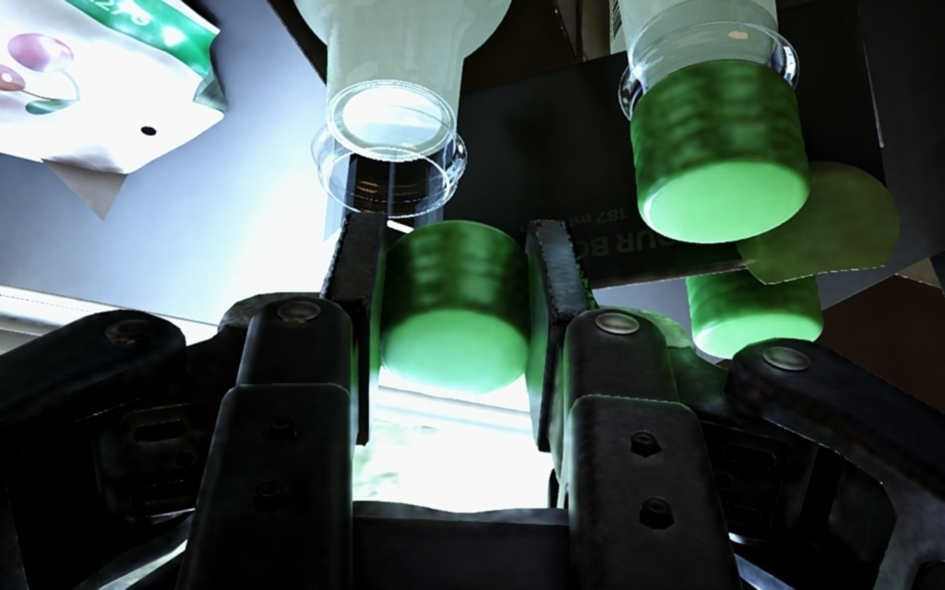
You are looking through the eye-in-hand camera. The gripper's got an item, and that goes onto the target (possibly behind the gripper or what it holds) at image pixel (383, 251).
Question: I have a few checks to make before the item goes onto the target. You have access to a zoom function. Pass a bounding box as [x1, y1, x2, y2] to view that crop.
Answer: [270, 30, 660, 420]
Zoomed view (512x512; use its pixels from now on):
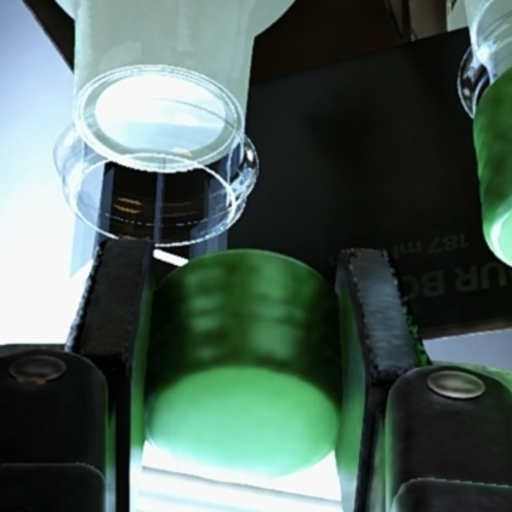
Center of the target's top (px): (148, 290)
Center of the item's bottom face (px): (245, 317)
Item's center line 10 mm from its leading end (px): (244, 377)
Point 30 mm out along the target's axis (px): (134, 509)
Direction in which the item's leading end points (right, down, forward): [0.01, -0.75, 0.66]
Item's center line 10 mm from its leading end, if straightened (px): (244, 388)
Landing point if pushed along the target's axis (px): (246, 284)
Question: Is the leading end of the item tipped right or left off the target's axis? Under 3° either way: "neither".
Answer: neither
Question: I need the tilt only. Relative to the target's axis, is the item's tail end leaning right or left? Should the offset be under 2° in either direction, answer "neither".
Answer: neither
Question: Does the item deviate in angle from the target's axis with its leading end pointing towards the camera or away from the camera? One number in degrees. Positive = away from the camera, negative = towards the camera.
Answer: 15
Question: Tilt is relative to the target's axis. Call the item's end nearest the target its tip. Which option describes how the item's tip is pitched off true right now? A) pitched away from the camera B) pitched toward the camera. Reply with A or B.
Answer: A
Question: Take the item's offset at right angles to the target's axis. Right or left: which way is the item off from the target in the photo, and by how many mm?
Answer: Right, 13 mm
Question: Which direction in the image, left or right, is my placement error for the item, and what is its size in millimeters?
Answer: Right, 13 mm
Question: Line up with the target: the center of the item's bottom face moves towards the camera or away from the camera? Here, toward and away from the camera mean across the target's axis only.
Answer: Away
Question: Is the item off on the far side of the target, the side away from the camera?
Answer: No
